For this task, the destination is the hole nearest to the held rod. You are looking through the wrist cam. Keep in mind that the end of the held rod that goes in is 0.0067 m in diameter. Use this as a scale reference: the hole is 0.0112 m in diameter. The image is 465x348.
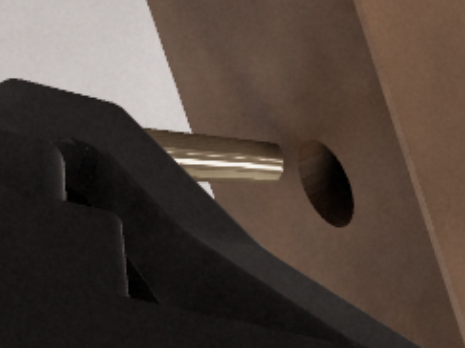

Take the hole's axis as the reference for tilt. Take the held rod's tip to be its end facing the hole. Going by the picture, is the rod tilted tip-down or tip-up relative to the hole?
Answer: tip-down

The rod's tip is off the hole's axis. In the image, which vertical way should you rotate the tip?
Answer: Up

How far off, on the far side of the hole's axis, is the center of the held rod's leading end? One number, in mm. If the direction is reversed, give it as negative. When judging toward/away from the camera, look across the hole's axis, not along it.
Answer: +6.3

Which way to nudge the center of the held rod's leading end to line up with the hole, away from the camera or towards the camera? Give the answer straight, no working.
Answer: towards

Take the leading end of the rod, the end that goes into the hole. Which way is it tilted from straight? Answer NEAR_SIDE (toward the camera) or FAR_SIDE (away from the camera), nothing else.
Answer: FAR_SIDE

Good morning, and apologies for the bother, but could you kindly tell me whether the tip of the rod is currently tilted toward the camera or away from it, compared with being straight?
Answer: Away
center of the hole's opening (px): [325, 183]
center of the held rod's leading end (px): [274, 163]
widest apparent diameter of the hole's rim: 94 px
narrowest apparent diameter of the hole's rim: 44 px
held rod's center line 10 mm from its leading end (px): [200, 158]
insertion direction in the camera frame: [0.83, -0.35, 0.44]
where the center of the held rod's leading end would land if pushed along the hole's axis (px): [287, 158]
